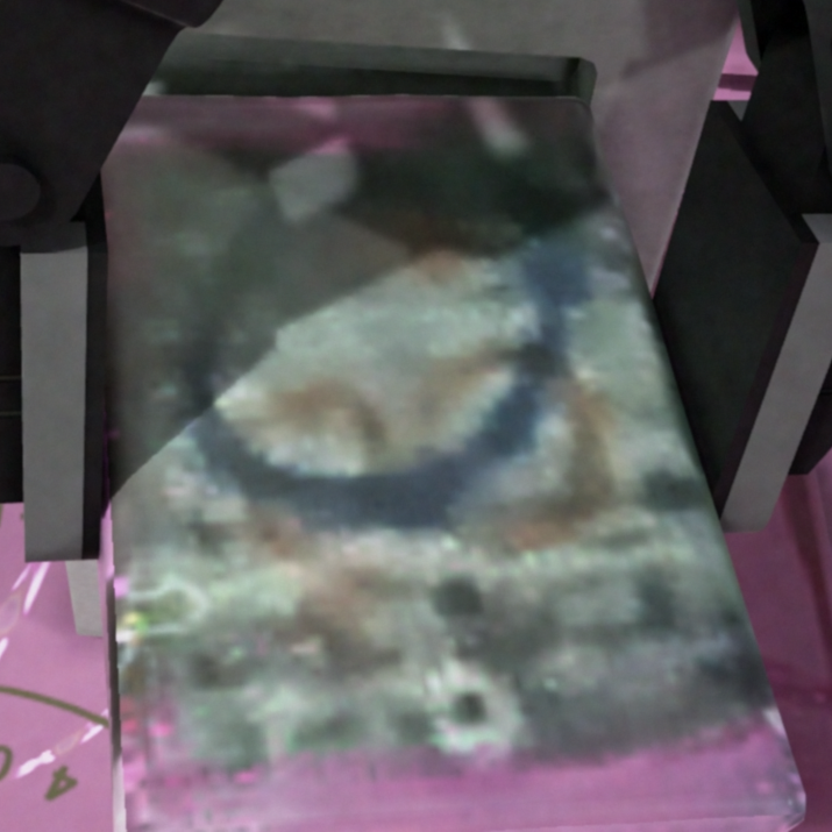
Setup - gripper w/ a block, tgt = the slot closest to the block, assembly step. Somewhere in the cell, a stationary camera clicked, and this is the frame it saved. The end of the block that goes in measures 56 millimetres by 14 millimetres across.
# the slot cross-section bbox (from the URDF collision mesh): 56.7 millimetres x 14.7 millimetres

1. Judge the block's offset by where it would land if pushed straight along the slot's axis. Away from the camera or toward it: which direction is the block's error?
Away from the camera.
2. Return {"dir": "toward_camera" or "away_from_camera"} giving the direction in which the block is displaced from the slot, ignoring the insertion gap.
{"dir": "away_from_camera"}
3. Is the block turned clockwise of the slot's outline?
Yes.
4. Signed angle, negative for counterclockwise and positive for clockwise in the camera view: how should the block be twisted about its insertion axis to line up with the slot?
-5.4°
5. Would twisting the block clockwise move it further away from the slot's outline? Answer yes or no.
Yes
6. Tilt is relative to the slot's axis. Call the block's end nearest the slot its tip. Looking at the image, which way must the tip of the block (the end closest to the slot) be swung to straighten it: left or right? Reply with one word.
right
